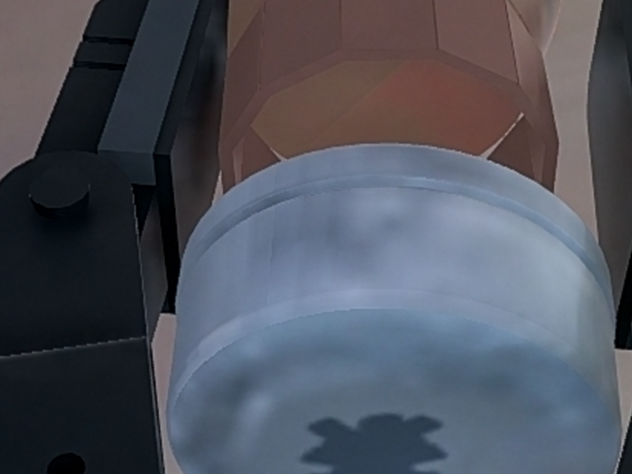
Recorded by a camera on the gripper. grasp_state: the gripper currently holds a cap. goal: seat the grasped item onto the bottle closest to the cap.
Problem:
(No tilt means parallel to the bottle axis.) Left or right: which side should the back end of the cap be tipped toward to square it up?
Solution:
Right
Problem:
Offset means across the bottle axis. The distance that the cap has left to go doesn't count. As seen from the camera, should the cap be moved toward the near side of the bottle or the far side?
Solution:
near
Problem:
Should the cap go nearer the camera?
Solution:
Yes
